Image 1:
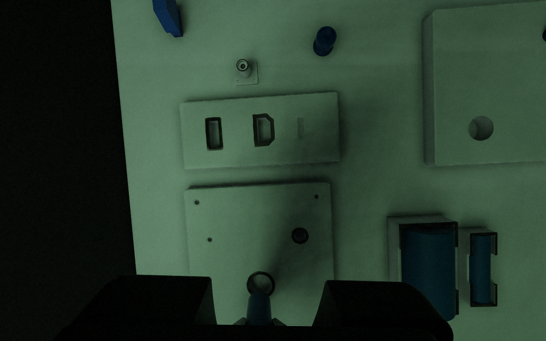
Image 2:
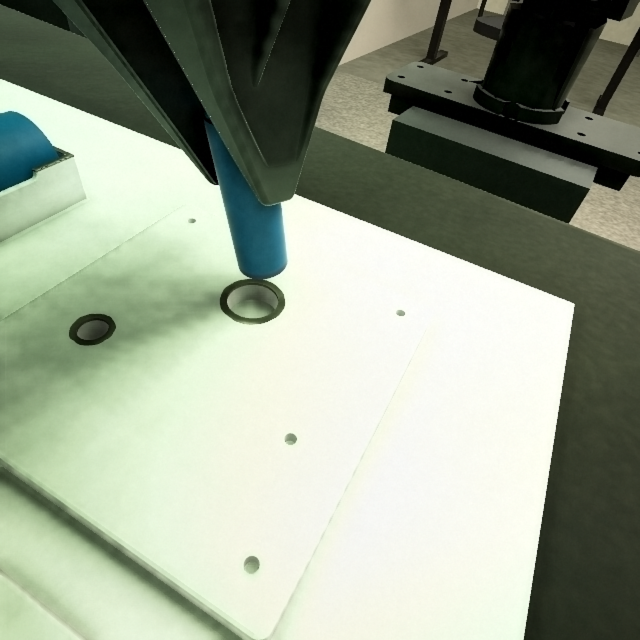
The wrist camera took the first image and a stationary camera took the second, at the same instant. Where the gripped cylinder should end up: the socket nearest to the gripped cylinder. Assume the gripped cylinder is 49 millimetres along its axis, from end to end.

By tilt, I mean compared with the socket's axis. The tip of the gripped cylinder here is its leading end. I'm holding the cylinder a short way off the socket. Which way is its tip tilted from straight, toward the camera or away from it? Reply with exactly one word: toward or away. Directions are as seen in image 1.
away

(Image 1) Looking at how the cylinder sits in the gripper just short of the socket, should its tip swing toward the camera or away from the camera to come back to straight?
Its tip should swing 8° toward the camera.

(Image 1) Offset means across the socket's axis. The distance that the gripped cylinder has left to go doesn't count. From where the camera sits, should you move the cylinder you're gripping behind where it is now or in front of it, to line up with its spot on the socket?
In front

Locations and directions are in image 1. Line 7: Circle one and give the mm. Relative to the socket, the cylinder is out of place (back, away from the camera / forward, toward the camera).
Back, away from the camera, 5.3 mm

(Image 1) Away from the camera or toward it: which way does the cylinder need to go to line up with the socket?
toward

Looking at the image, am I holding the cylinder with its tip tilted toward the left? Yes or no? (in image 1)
Yes

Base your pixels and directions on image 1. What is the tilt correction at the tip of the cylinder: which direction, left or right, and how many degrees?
Right, 4°

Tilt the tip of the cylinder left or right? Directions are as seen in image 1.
Right
